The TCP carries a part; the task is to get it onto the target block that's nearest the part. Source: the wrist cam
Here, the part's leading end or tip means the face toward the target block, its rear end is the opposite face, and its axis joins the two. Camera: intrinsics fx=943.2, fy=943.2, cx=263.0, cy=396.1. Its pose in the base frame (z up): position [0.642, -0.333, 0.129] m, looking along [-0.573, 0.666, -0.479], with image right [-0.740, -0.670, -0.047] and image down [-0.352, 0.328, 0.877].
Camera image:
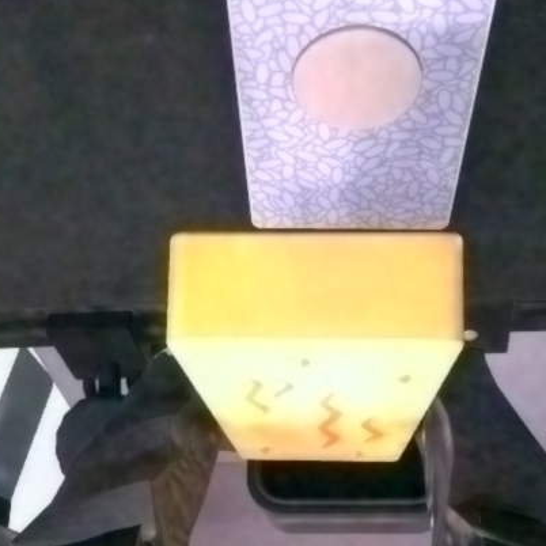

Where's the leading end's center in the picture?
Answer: [317, 336]
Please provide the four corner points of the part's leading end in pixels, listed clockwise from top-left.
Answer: [165, 223], [465, 223], [398, 396], [242, 395]
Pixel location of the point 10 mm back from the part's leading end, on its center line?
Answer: [316, 416]
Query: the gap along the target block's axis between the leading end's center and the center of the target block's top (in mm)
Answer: 43.5
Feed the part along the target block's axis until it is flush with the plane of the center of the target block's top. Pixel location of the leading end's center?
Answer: [323, 84]
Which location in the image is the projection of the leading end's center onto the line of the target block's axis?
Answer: [357, 337]
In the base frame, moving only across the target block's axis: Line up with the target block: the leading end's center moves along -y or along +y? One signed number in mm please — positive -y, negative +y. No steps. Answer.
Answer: +3.5
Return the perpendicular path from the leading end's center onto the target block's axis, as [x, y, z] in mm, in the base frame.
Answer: [-3.5, -3.5, 0.0]
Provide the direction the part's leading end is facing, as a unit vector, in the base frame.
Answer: [0.22, -0.21, -0.95]
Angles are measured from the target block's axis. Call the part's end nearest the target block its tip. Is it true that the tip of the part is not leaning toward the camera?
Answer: No
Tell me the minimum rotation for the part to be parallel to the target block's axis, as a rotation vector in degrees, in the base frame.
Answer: [12, 13, 0]
